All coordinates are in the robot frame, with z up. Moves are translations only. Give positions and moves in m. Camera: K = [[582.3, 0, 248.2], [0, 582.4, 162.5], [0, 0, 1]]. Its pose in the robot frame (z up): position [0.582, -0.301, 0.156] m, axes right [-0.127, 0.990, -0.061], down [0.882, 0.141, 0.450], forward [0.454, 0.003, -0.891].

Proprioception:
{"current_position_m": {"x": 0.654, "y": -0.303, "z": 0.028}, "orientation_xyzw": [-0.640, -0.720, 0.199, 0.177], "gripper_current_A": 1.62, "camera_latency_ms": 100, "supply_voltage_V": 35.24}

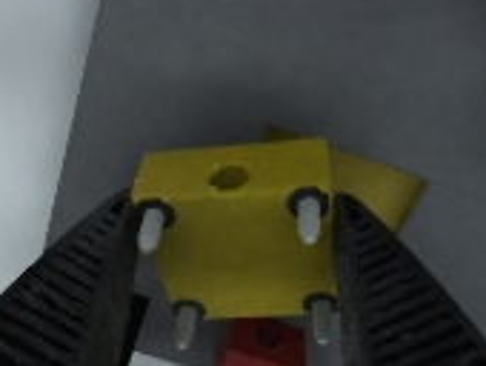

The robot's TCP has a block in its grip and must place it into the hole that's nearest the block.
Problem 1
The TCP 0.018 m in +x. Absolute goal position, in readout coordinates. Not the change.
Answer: {"x": 0.672, "y": -0.303, "z": 0.028}
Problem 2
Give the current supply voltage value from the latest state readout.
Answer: 35.24 V
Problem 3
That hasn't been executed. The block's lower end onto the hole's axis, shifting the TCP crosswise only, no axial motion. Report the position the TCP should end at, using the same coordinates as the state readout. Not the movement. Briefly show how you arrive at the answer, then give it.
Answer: Now at {"x": 0.654, "y": -0.303, "z": 0.028}
Move by {"x": 0.005, "y": 0.020, "z": 0.000}
x: 0.654 + 0.005 = 0.659
y: -0.303 + 0.020 = -0.283
z: 0.028 + 0.000 = 0.028
So: {"x": 0.659, "y": -0.283, "z": 0.028}
